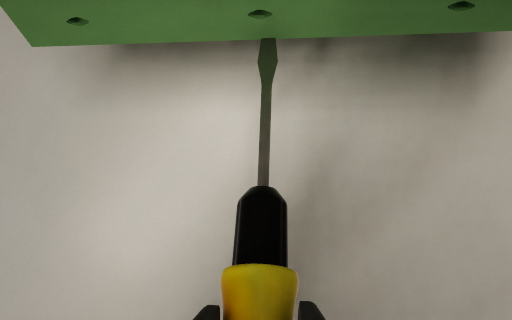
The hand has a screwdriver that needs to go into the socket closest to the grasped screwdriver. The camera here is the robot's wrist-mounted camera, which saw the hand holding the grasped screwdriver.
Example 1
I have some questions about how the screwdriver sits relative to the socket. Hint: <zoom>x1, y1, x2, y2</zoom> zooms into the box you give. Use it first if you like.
<zoom>150, 0, 330, 180</zoom>
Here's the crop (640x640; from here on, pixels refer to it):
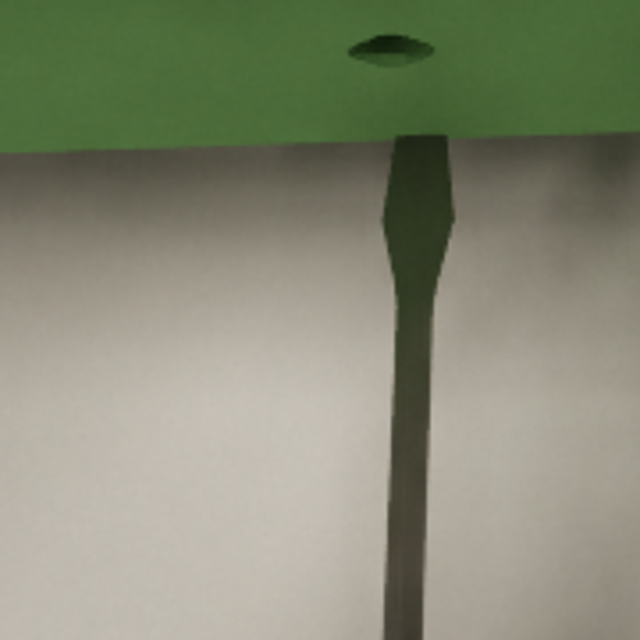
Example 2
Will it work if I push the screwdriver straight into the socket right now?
Not yet. Shift the screwdriver 3 mm left and 7 mm closer to the camera. Then slide it straight in.
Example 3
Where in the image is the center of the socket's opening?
(391, 51)
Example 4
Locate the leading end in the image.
(421, 136)
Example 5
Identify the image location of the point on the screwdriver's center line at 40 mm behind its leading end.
(404, 600)
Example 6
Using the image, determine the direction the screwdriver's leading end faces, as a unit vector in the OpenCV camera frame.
[0.04, -0.90, 0.43]
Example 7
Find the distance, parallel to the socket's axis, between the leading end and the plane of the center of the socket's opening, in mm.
2 mm
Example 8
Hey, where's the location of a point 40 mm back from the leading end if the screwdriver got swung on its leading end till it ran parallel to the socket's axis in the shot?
(393, 594)
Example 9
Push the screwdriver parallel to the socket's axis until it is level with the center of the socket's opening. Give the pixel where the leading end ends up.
(422, 116)
